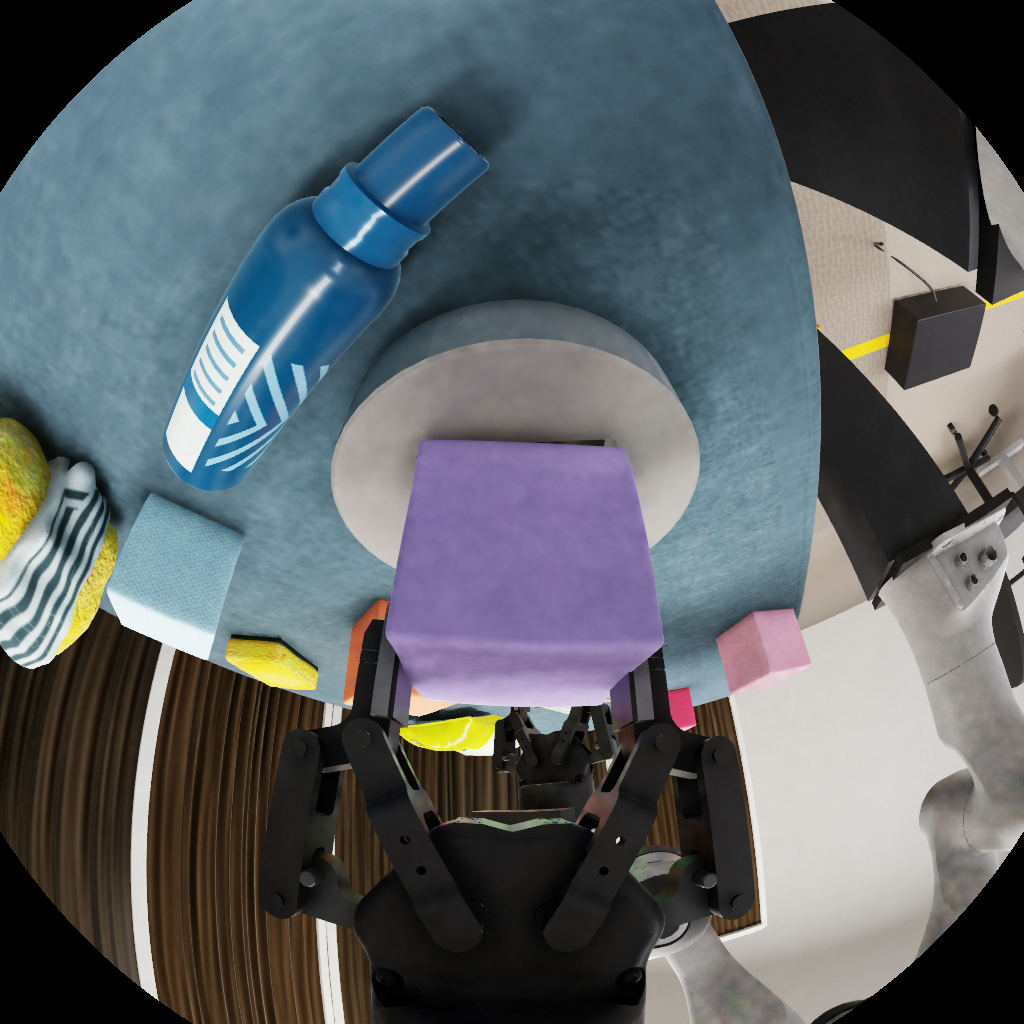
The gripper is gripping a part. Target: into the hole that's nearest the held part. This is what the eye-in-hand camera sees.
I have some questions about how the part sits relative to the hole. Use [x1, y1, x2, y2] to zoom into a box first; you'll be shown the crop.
[290, 350, 760, 820]
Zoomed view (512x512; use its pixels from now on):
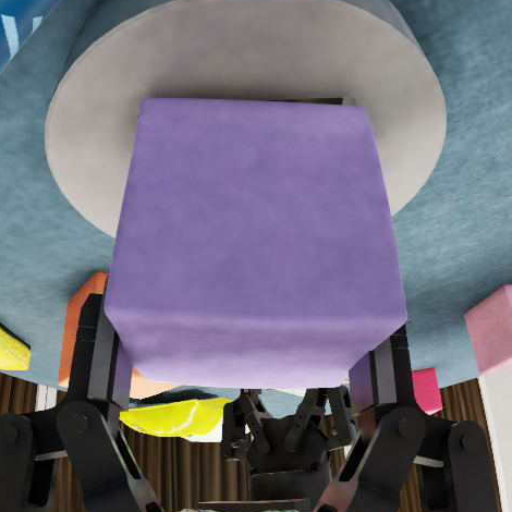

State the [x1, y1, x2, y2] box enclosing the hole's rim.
[134, 96, 357, 229]

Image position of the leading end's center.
(249, 169)

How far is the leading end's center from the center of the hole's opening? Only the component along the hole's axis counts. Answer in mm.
4 mm

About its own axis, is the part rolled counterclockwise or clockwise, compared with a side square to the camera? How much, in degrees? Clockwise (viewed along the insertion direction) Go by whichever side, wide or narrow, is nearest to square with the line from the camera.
clockwise, 3.0 deg

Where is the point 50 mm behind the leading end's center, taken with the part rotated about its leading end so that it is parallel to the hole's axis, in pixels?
(259, 298)

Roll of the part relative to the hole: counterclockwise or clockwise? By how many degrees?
clockwise, 4.5 deg

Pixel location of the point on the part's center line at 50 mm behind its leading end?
(248, 299)

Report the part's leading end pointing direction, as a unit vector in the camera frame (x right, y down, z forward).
[0.01, -0.79, 0.61]

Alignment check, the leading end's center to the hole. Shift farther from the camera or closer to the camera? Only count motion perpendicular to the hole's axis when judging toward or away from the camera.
farther

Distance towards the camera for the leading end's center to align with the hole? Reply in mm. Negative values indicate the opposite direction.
-7

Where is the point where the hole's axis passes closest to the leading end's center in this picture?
(249, 181)

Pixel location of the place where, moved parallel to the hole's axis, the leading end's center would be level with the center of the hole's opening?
(248, 161)

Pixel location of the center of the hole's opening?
(249, 173)

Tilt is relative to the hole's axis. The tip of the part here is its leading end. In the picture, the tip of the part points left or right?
right

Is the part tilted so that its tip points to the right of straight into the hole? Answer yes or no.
yes
